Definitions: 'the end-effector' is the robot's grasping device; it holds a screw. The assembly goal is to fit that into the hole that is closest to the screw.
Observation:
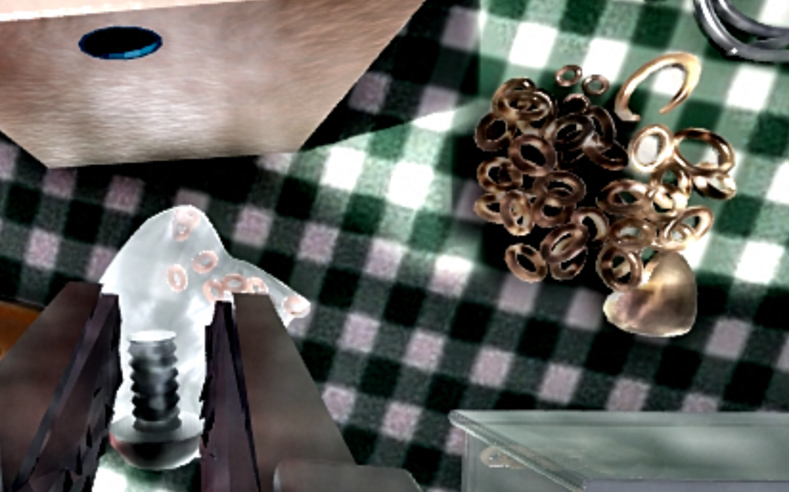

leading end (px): [151, 335]
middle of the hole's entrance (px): [120, 44]
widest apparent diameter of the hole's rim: 73 px
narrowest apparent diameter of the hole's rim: 30 px
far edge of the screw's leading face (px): [150, 330]
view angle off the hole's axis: 69°
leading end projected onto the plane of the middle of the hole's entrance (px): [139, 56]
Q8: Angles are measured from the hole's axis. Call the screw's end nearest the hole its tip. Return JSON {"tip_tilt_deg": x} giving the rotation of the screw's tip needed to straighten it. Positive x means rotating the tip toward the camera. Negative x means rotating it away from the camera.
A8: {"tip_tilt_deg": -6}
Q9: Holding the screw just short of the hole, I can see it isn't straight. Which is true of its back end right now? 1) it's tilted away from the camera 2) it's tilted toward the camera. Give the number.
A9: 1
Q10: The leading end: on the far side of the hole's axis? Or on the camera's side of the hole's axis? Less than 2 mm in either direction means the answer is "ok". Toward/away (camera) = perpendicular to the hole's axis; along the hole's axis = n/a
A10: far side
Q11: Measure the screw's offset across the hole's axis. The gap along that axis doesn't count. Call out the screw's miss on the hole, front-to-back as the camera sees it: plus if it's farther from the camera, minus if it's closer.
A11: +4 mm
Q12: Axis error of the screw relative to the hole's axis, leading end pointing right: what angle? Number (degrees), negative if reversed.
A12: -2
